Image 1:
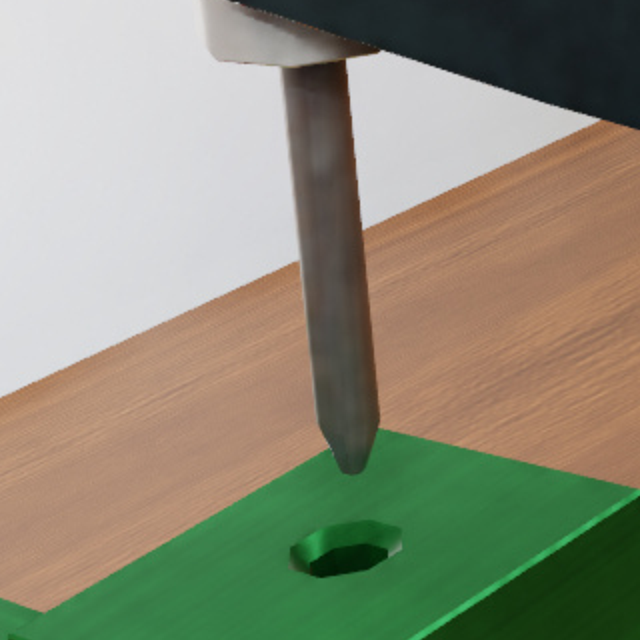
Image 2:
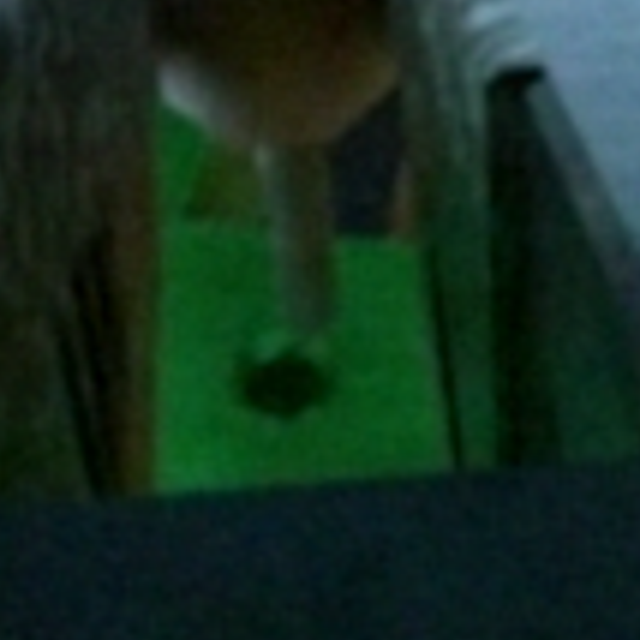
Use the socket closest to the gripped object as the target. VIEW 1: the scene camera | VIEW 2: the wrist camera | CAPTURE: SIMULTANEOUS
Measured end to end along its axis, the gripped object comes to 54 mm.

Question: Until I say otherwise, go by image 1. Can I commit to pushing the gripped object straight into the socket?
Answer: No. Tilt the gripped object's top 6° left, pivoting on its bottom. Shift the gripped object 1.7 mm left and 2.4 mm closer to the camera. Then slide it straight in.
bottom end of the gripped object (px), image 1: (353, 472)
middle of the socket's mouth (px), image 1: (345, 548)
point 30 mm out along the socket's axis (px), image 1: (256, 146)
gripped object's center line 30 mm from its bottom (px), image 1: (312, 62)
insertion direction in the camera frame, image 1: [0.20, 0.91, 0.36]
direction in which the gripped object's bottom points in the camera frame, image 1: [0.09, 0.92, 0.39]
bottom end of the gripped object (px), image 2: (315, 335)
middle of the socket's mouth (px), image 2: (283, 376)
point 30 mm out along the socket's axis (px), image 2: (228, 97)
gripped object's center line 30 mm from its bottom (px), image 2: (281, 77)
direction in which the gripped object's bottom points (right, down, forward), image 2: [0.07, 0.63, 0.77]
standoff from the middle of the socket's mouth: 4.5 mm
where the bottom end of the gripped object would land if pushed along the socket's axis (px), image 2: (322, 372)
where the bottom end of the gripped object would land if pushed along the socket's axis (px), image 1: (365, 529)

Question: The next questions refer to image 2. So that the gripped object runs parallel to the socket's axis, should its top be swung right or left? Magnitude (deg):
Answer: left, 1°

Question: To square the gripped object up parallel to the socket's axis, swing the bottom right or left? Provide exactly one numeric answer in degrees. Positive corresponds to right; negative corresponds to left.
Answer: 1
